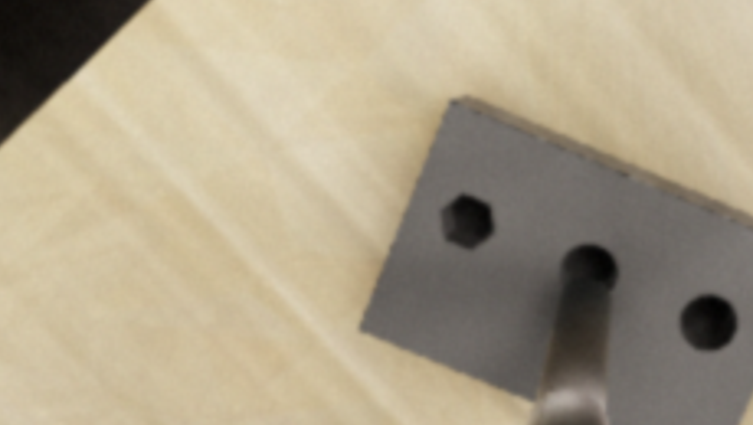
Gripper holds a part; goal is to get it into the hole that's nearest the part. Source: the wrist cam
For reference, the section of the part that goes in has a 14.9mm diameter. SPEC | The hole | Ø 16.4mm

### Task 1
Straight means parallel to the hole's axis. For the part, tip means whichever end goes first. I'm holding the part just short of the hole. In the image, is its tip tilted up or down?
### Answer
Up

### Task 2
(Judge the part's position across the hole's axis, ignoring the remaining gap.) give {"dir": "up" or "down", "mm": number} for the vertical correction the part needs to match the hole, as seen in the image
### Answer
{"dir": "up", "mm": 7.1}

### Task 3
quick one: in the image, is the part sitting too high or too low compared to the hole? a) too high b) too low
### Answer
b

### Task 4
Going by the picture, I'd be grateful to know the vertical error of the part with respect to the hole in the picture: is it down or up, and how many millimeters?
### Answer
Down, 7.1 mm
